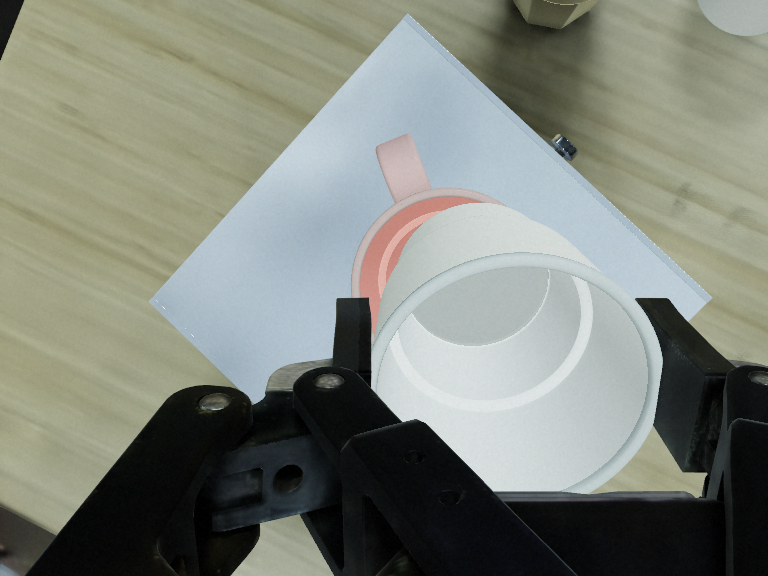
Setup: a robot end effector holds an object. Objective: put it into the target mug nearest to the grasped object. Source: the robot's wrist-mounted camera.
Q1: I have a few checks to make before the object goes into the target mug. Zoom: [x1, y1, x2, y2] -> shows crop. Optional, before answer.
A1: [320, 120, 690, 490]
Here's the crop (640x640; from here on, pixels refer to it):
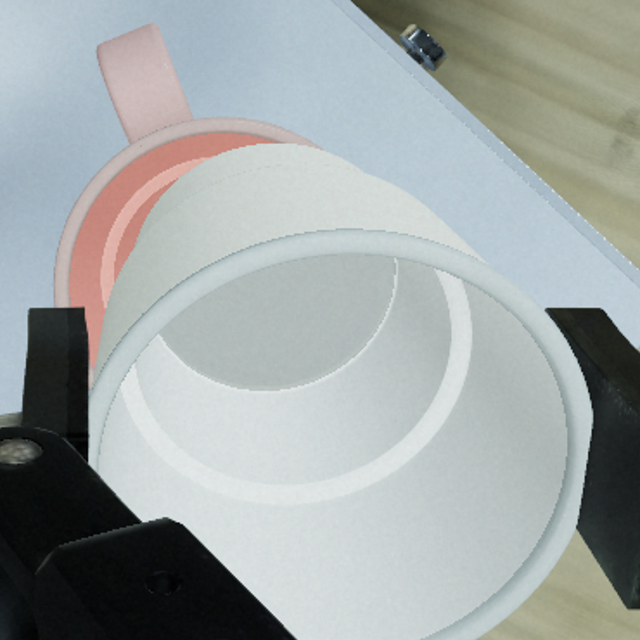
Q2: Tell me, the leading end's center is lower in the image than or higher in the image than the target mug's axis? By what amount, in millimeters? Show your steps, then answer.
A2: Leading end at (268, 274), target mug at (220, 287)
Gap along the axis ≈ 17.3 mm
Pushed straight in, it lands at (265, 270)
Its miss has a component of 17.1 px up in the image
Scale that way ≈ 5.45 px/mm
Offset = 17.1 / 5.45 = 3.1 mm
Answer: 3.1 mm higher
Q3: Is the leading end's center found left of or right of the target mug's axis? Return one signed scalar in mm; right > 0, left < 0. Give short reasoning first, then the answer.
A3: Leading end at (268, 274), target mug at (220, 287)
Gap along the axis ≈ 17.3 mm
Pushed straight in, it lands at (265, 270)
Its miss has a component of 44.7 px right
Scale that way ≈ 5.49 px/mm
Offset = 44.7 / 5.49 = 8.1 mm
Answer: 8.1
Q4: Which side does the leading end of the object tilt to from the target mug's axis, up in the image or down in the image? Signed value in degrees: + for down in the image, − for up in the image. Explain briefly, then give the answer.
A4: Leading end at (268, 274)
50 mm back along its center line: (313, 414)
If it were straight, that would be at (279, 290)
The difference has a component of 126.0 px down in the image
At about 7.63 px/mm, that's 126.0 / 7.63 = 16.5 mm
Its tail end leans asin(16.5 / 50) = 19° that way, so its leading end points up in the image
Answer: -19
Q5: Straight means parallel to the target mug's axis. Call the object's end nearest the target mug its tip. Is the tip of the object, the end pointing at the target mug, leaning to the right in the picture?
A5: No
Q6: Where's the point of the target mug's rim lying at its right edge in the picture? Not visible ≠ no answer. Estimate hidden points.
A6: (379, 288)
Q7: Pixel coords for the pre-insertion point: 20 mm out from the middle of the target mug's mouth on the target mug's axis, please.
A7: (219, 293)
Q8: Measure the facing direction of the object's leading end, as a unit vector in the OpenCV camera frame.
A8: [0.00, -0.38, 0.92]
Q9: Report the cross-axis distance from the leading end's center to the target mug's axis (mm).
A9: 8.7
